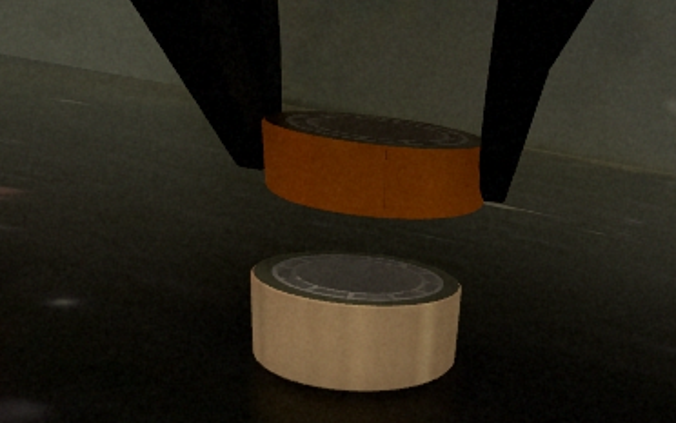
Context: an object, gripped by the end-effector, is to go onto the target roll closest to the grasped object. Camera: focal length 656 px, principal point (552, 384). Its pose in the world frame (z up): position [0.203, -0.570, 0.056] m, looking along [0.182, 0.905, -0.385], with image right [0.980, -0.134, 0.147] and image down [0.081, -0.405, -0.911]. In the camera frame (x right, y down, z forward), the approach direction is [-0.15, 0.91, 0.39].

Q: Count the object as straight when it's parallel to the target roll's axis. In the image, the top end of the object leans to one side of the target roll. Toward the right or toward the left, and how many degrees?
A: Toward the left, 2°

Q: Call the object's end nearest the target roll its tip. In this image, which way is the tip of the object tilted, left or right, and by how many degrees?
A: Right, 2 degrees

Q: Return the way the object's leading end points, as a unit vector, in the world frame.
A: [0.02, 0.07, -1.00]

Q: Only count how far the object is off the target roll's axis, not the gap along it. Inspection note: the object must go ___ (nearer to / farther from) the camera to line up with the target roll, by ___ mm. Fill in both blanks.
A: Nearer to, 2.6 mm

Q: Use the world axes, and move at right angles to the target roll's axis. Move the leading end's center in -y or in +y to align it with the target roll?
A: -y

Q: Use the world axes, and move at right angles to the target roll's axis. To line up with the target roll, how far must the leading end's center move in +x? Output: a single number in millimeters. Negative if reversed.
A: -2.7

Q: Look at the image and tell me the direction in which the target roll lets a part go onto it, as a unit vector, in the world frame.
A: [0.00, 0.00, -1.00]

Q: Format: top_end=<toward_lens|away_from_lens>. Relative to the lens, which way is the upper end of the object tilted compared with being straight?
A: top_end=toward_lens

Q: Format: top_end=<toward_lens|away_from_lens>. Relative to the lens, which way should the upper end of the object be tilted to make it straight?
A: top_end=away_from_lens

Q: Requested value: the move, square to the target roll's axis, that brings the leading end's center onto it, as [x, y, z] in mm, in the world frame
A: [-2.7, -2.9, 0.0]

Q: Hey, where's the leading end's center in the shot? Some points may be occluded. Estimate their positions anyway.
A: (379, 191)

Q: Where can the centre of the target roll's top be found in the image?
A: (360, 275)

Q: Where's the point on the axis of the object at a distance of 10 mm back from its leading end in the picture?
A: (380, 140)

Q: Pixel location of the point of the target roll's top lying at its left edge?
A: (251, 266)

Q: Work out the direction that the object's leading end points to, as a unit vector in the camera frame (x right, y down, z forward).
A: [-0.14, 0.88, 0.45]

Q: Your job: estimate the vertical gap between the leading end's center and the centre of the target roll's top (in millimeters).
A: 17.1 mm

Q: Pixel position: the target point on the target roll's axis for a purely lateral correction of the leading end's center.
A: (363, 192)

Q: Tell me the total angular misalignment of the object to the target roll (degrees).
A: 4 degrees
